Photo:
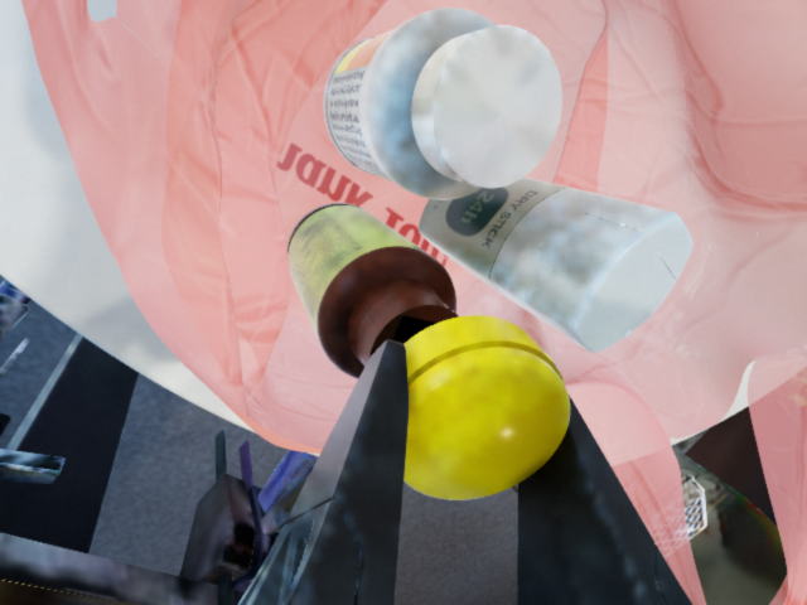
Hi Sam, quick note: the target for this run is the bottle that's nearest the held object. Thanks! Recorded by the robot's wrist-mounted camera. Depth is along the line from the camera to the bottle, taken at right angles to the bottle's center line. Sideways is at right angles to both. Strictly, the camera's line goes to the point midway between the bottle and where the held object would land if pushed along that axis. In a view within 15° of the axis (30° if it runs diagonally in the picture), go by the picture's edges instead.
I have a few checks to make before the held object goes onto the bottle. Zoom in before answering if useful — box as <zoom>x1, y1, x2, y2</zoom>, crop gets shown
<zoom>290, 200, 650, 560</zoom>
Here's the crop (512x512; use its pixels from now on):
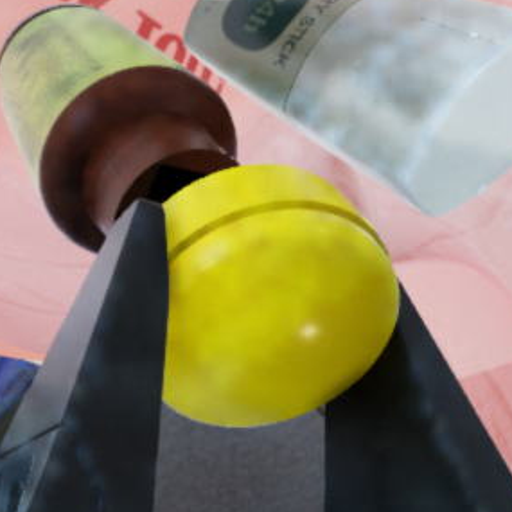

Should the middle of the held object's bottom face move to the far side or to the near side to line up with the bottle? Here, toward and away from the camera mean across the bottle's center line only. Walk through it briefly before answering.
Leading end at (244, 270), bottle at (186, 220)
Gap along the axis ≈ 26.3 mm
Pushed straight on, it lands at (181, 197)
Its miss has a component of 20.8 px to the near side
Scale that way ≈ 4.03 px/mm
Offset = 20.8 / 4.03 = 5.2 mm
So: Far side

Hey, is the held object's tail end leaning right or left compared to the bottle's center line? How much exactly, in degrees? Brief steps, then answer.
Leading end at (244, 270)
10 mm back along its center line: (264, 313)
If it were straight, that would be at (275, 307)
The difference has a component of 12.3 px left
At about 6.77 px/mm, that's 12.3 / 6.77 = 1.8 mm
Its tail end leans asin(1.8 / 10) = 10° that way, so its leading end points right
So: Left, 10°
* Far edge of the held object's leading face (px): (297, 336)
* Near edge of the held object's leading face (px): (179, 190)
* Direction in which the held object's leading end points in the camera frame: [-0.19, -0.46, 0.87]
